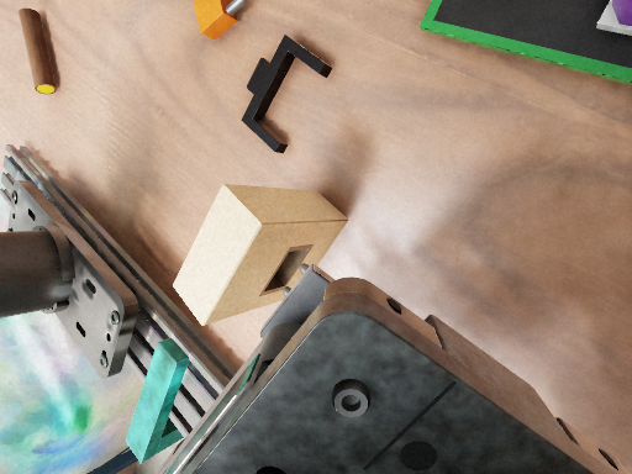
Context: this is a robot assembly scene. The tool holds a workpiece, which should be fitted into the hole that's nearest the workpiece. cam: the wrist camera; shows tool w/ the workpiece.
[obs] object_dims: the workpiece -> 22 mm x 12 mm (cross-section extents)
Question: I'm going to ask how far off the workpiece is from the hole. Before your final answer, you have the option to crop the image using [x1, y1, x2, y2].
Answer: [200, 200, 330, 330]
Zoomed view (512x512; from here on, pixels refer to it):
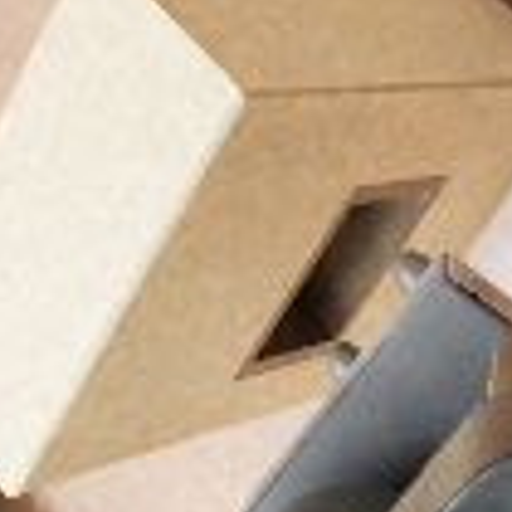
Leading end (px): (368, 305)
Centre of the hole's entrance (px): (342, 276)
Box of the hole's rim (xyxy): [251, 192, 432, 362]
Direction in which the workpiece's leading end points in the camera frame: [-0.65, -0.63, 0.43]
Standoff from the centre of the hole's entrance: 9 mm
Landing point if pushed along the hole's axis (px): (322, 255)

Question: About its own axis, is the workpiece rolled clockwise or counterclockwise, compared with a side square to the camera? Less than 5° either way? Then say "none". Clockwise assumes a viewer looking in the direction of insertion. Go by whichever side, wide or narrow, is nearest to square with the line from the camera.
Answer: Counterclockwise

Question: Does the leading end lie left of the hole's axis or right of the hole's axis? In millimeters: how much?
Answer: 0 mm

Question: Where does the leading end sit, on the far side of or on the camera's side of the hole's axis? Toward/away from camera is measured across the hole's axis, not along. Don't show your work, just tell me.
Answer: Camera's side
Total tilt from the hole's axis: 2°
